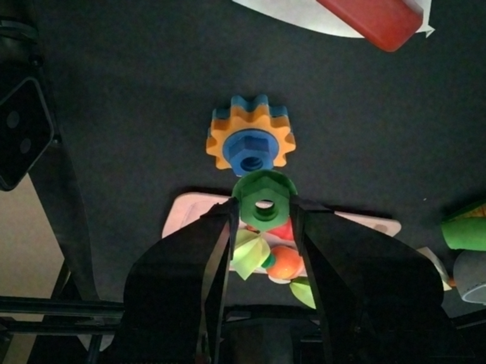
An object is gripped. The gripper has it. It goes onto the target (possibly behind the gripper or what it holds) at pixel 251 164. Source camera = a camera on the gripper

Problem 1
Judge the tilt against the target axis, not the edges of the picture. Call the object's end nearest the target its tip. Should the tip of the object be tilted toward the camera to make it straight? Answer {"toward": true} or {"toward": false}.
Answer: {"toward": true}

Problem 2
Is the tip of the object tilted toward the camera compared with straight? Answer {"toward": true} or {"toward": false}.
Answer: {"toward": false}

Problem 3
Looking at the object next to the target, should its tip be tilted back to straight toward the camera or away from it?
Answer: Its tip should be tilted back toward the camera.

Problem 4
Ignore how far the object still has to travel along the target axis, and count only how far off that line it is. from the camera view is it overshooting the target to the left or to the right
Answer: to the right

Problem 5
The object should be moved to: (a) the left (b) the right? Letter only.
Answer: a

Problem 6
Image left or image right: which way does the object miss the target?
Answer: Image right
